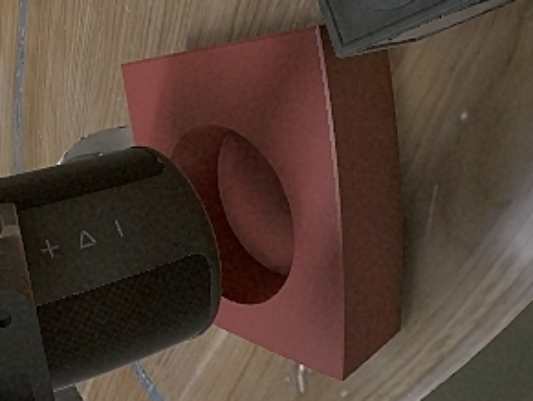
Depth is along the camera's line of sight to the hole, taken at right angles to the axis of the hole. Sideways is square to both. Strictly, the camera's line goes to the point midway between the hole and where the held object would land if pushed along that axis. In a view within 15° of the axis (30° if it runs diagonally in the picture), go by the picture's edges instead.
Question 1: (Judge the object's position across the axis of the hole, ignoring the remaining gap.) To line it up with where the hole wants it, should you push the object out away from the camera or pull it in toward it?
Push out

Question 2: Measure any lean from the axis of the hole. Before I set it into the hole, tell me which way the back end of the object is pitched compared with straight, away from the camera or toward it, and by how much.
Away from the camera by 4.4°

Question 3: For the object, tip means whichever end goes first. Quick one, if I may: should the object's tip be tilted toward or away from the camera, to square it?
Away

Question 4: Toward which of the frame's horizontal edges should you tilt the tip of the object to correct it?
Toward the top edge

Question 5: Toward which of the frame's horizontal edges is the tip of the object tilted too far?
Toward the bottom edge
